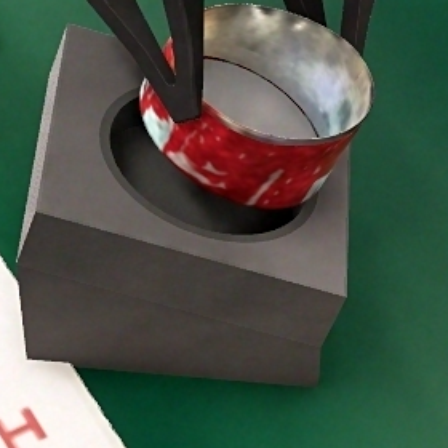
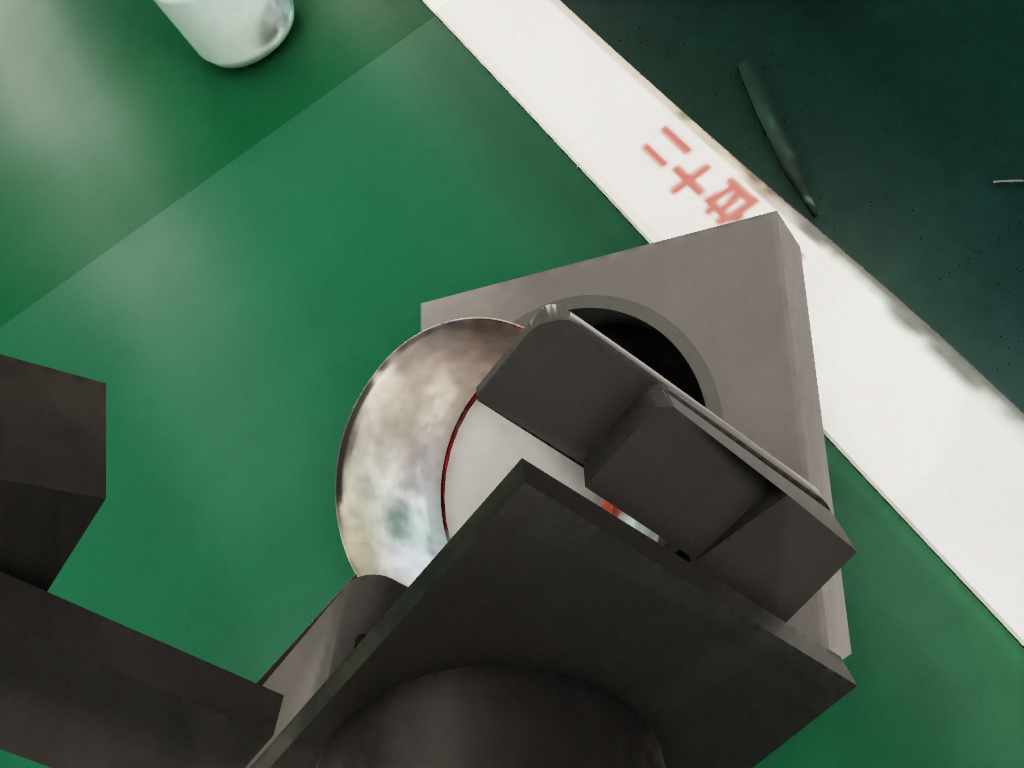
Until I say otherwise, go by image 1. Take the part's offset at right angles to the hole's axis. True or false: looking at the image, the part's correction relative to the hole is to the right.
False
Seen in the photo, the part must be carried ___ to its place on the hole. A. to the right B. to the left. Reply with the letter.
B
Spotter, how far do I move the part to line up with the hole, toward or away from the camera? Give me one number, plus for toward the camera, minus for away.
+14.6 mm
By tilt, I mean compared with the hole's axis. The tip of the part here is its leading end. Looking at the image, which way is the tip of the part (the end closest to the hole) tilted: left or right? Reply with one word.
left
